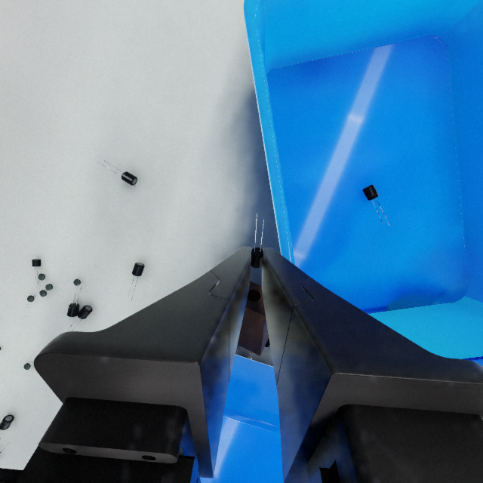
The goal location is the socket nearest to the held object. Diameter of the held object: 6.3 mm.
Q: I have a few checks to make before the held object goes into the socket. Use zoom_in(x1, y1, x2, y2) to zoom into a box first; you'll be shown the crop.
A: zoom_in(180, 200, 300, 320)
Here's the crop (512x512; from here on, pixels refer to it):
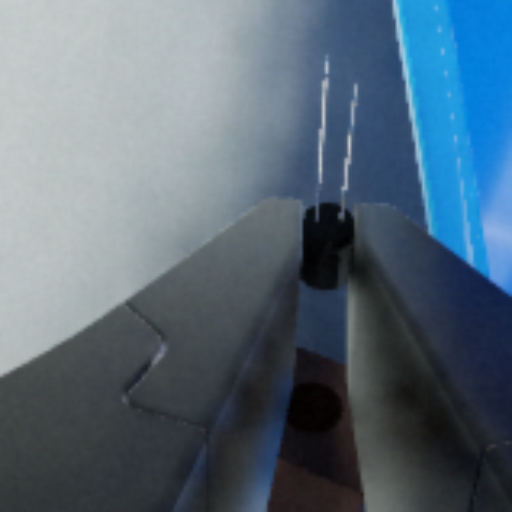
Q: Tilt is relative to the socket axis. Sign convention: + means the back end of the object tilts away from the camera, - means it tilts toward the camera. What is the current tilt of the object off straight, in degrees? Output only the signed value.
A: -6
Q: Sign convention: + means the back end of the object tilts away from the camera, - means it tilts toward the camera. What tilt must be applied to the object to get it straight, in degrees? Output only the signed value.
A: +6
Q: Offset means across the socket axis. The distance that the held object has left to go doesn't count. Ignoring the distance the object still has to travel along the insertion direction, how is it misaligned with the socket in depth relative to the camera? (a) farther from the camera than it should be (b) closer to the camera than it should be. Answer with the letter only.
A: a
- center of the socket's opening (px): [312, 407]
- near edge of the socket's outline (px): [310, 434]
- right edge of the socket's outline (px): [344, 410]
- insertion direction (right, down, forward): [-0.01, 0.77, 0.64]
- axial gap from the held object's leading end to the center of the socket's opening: 22 mm
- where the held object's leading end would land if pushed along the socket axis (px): [315, 397]
